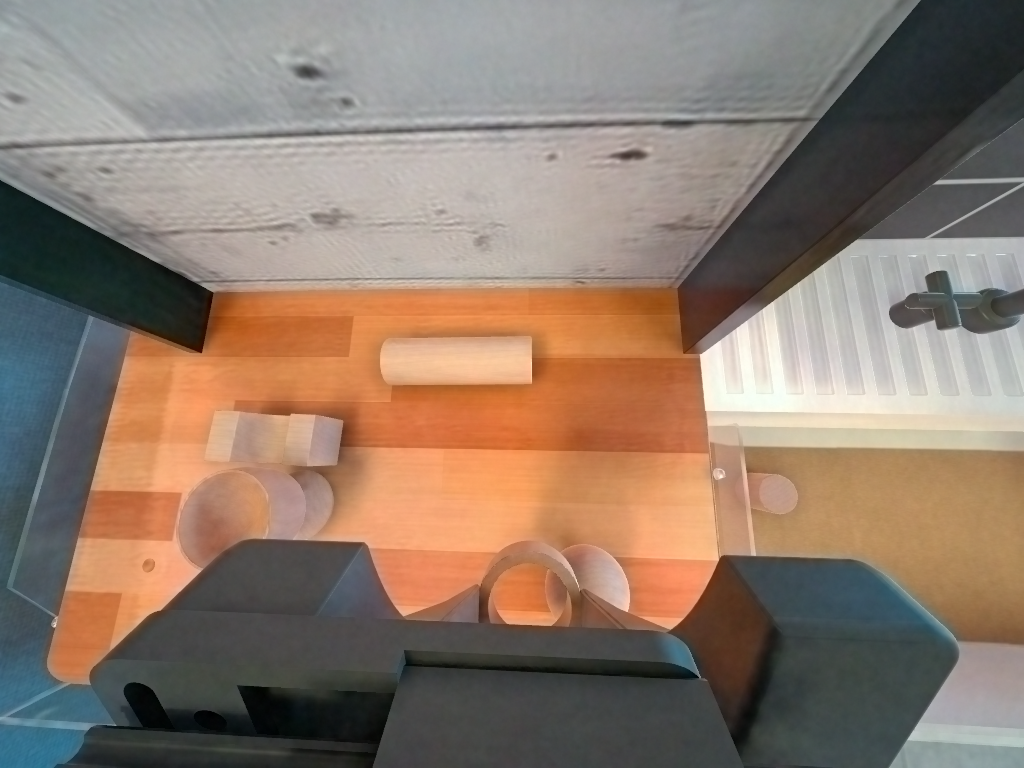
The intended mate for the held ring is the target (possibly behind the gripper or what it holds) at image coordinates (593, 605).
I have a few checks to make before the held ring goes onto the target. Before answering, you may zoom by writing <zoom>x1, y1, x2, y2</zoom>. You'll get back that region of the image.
<zoom>430, 450, 710, 730</zoom>
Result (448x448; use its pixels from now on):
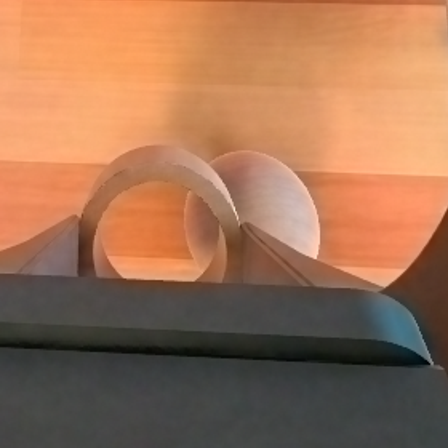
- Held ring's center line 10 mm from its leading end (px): (159, 242)

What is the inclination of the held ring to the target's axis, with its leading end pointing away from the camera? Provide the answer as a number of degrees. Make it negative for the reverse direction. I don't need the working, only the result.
-2
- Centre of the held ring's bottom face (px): (159, 226)
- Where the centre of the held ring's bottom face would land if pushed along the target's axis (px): (159, 215)
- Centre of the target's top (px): (261, 249)

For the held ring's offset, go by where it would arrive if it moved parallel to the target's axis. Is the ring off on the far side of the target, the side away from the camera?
No

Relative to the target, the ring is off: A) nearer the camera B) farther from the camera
A
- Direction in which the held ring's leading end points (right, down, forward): [0.05, 0.17, 0.99]
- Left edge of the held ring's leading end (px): (84, 241)
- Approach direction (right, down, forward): [0.06, 0.21, 0.98]
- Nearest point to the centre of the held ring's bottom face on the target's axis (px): (266, 261)
